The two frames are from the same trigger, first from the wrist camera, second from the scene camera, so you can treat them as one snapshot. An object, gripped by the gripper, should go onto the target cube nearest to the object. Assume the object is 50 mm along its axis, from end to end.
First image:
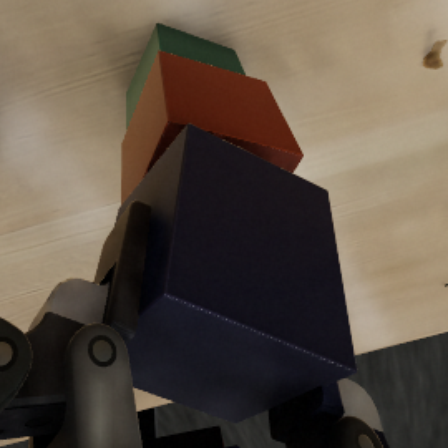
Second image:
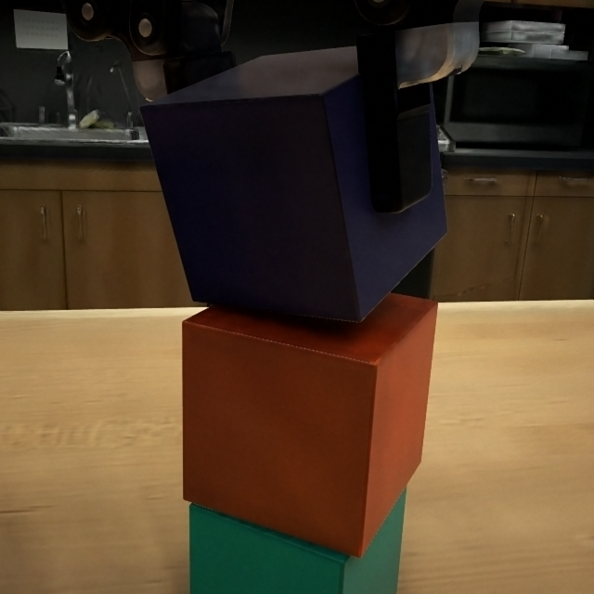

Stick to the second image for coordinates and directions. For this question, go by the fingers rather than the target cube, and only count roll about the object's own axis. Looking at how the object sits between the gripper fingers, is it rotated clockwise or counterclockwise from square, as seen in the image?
Clockwise
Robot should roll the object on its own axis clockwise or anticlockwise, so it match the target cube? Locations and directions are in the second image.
anticlockwise
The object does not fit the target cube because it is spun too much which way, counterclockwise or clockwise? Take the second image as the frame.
clockwise
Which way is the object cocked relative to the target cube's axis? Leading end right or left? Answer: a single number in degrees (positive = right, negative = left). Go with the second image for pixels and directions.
13
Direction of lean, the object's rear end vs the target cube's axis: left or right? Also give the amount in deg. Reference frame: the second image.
left, 13°
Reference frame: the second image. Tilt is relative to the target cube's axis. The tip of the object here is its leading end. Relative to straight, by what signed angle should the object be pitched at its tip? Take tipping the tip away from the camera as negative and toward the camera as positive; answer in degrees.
+8°
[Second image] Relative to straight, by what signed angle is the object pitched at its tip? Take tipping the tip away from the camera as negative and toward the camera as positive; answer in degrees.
-8°
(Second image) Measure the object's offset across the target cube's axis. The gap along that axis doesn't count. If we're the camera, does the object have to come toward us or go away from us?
toward us
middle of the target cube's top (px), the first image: (210, 194)
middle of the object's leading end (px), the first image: (217, 199)
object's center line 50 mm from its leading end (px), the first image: (205, 369)
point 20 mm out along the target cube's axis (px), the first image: (220, 240)
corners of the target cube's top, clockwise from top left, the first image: (167, 120), (306, 155), (244, 255), (119, 231)
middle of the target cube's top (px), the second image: (317, 309)
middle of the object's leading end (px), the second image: (323, 267)
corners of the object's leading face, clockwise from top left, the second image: (191, 302), (295, 225), (448, 233), (360, 324)
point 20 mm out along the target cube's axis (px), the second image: (322, 233)
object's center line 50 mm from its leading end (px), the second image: (285, 72)
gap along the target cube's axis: 9.4 mm
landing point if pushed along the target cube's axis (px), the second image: (321, 301)
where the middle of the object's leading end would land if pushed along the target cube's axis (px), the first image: (212, 179)
